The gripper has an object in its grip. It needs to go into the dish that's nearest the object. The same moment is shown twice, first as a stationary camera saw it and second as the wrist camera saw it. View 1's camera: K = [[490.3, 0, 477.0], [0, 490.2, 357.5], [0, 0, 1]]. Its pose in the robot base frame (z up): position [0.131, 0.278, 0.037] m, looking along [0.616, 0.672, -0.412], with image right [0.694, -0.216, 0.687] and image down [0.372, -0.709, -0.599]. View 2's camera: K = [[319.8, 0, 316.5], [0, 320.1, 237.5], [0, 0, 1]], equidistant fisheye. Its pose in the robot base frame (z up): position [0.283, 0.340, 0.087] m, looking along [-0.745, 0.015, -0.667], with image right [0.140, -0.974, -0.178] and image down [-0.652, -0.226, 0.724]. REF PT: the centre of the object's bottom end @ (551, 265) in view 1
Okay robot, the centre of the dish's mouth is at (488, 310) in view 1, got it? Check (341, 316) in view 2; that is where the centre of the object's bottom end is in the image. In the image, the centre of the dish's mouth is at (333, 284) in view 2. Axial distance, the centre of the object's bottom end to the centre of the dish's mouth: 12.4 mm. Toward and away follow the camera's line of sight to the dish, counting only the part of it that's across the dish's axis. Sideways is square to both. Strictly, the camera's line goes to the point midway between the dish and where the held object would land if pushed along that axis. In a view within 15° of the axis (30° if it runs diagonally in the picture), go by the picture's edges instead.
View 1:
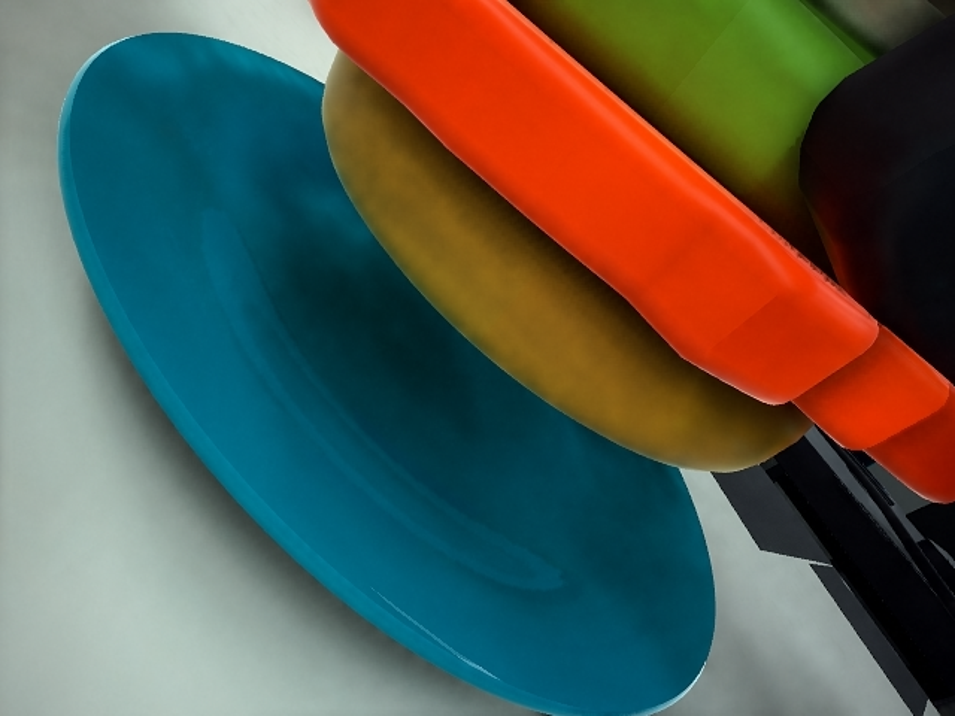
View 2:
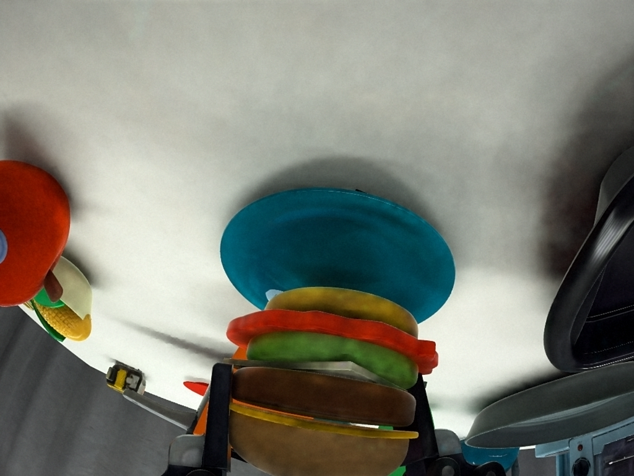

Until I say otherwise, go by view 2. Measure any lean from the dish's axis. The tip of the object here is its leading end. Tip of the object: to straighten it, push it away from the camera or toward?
Away

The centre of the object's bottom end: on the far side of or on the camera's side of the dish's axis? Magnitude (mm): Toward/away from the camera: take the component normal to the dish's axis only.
Far side, 3.7 mm

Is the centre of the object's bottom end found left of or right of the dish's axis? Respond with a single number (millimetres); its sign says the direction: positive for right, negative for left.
5.3
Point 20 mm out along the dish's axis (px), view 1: (596, 211)
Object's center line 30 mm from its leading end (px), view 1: (764, 27)
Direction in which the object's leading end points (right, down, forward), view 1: [-0.58, 0.63, 0.52]
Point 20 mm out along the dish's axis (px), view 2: (325, 326)
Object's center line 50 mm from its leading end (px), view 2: (320, 441)
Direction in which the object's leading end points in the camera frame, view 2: [0.17, -0.82, 0.54]
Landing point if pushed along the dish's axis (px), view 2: (345, 291)
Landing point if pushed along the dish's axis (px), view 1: (482, 327)

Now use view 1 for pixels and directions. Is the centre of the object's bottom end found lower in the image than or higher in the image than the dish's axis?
Lower
